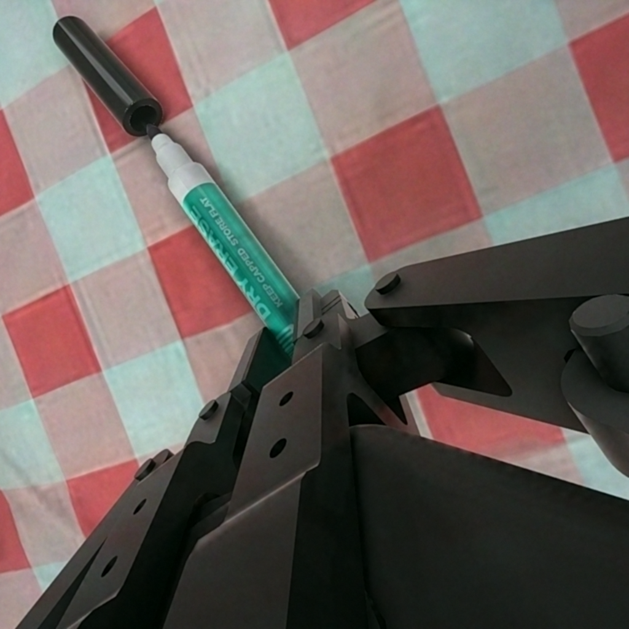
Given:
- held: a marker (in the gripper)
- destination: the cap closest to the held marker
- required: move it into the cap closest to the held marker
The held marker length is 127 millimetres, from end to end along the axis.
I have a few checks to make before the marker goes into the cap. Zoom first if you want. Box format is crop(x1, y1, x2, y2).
crop(120, 70, 220, 170)
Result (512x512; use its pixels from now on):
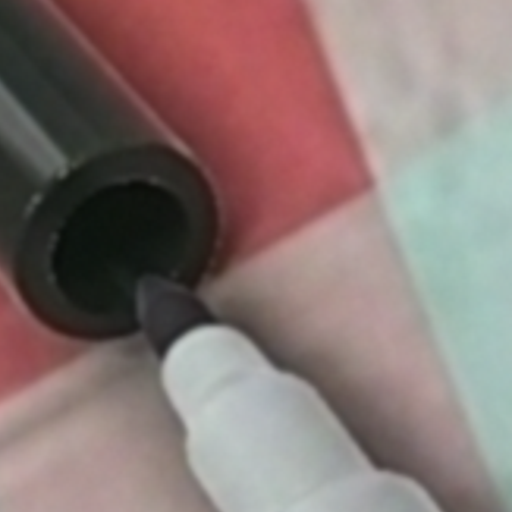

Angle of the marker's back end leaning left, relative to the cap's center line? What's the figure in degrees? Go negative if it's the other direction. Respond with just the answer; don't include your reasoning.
4.3

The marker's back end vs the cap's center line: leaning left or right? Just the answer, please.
left

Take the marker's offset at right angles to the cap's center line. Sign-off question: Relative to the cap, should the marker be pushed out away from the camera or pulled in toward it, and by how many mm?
In toward the camera, 2 mm

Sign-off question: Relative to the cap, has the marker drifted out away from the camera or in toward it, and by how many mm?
Out away from the camera, 2 mm

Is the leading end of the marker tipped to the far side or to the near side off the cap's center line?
far side

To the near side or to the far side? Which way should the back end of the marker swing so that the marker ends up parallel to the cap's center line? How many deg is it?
far side, 4.0°
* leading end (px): [146, 282]
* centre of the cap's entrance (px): [123, 249]
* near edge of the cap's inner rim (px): [82, 202]
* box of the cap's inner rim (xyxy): [52, 181, 190, 314]
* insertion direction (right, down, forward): [-0.65, -0.76, 0.07]
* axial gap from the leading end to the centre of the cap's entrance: 0.002 m
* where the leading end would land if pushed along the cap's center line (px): [132, 265]
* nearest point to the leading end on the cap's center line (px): [137, 266]
